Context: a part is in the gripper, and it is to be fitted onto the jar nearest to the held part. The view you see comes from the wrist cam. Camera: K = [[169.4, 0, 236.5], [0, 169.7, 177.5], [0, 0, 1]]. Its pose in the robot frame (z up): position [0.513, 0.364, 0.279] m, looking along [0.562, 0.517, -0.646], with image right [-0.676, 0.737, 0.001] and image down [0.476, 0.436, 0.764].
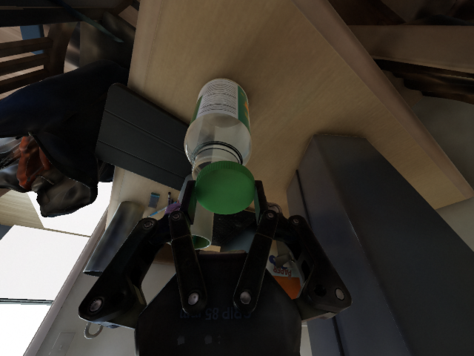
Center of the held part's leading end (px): [225, 186]
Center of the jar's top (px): [215, 177]
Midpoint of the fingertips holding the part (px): [225, 183]
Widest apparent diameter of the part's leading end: 59 px
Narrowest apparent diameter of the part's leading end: 46 px
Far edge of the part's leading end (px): [223, 207]
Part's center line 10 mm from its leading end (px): [225, 192]
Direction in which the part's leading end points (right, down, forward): [-0.03, -0.58, 0.81]
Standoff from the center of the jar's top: 0.87 cm
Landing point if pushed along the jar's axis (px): [226, 179]
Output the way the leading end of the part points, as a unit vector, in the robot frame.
[0.20, 0.14, -0.97]
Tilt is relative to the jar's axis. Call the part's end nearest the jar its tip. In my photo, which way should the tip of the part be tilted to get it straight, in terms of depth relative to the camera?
Toward the camera
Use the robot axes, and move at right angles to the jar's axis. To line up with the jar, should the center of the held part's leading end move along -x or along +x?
+x
